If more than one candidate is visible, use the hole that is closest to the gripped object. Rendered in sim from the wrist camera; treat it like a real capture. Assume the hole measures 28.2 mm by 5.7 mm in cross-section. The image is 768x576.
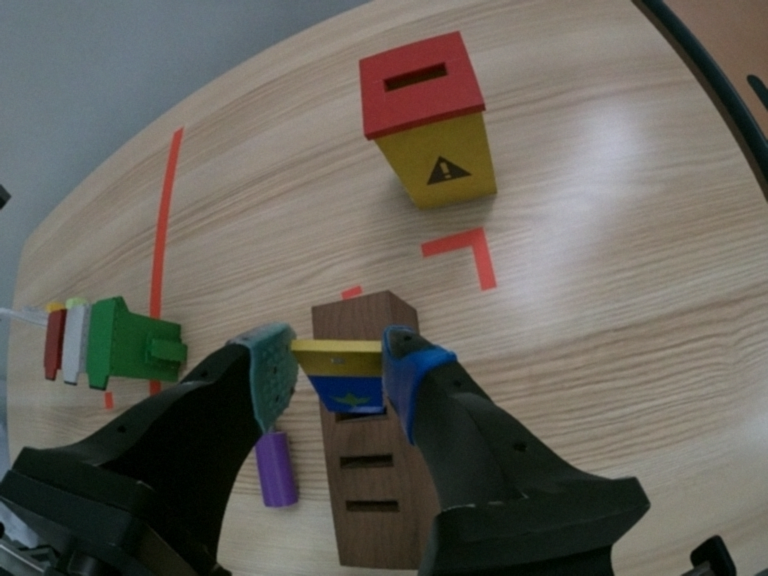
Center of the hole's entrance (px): [359, 415]
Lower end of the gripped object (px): [355, 409]
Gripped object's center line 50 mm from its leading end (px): [344, 375]
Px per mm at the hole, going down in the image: 2.0
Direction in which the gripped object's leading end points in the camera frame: [0.01, 0.53, 0.85]
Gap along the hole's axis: 12.9 mm
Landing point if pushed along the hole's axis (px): [366, 407]
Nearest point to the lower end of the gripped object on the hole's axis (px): [348, 416]
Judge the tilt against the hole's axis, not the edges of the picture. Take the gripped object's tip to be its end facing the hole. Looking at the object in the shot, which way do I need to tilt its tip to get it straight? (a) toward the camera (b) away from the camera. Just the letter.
a
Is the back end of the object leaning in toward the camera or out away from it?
toward
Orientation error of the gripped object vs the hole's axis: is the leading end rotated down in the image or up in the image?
Down
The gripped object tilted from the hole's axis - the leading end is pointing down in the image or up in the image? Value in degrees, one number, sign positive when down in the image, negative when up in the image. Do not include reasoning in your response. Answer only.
+13.6
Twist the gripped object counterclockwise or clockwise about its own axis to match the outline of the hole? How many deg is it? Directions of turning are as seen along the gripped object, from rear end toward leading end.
Counterclockwise, 4.4°
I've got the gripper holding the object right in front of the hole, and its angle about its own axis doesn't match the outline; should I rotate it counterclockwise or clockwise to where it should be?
Rotate it 4.4° counterclockwise.
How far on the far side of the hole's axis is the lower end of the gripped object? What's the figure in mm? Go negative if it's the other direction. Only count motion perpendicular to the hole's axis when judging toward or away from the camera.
-4.3
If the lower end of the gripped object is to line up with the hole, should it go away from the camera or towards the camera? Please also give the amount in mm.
Away, 4.3 mm
